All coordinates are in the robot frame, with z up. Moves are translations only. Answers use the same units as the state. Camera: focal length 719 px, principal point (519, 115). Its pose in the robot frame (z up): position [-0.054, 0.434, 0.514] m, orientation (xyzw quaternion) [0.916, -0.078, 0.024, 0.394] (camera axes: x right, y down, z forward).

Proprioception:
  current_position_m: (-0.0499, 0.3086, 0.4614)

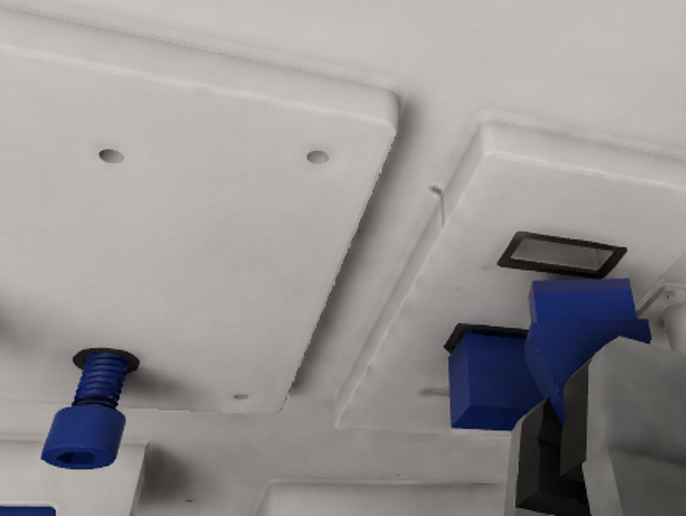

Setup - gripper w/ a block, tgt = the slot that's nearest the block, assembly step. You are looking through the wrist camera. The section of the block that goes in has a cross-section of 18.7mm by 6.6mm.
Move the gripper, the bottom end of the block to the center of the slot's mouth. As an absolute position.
(-0.0518, 0.3095, 0.4547)
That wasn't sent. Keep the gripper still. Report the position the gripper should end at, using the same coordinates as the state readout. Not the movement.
(-0.0499, 0.3086, 0.4614)
